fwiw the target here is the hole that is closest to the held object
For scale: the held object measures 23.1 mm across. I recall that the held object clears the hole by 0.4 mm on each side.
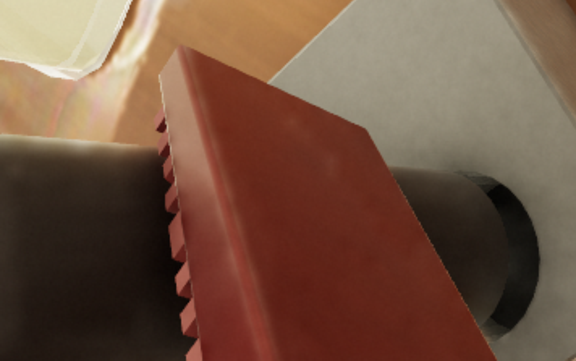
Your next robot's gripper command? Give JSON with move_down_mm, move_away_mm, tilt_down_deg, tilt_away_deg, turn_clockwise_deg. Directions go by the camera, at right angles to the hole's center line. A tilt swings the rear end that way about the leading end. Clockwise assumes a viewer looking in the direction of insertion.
{"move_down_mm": 0.6, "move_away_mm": -2.2, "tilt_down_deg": 0, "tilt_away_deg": 1, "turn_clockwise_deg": 0}

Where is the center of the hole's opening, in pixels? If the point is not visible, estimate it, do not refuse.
[461, 258]

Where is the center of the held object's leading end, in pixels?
[439, 254]

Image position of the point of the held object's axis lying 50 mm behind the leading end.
[155, 270]

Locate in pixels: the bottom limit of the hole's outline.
[466, 347]

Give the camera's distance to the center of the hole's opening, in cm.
13.4 cm

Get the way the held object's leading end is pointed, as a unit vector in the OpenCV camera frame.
[0.55, 0.10, 0.83]

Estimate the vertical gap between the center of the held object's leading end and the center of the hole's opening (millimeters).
2.2 mm

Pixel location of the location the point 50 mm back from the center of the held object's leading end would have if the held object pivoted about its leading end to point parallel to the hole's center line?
[150, 267]

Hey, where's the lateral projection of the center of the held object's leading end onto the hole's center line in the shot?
[452, 258]

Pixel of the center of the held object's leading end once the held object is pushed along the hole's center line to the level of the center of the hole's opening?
[447, 254]
